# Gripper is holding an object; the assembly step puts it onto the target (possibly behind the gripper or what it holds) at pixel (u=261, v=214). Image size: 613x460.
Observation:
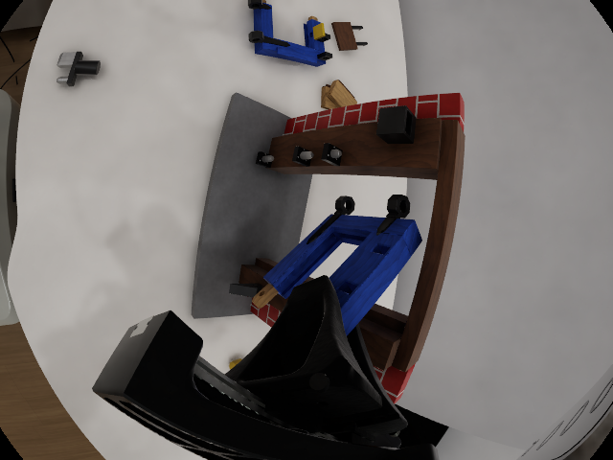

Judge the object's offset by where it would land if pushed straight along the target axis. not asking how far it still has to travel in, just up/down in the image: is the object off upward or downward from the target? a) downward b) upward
a
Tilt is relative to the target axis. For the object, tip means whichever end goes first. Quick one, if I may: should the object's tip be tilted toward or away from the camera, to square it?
Toward
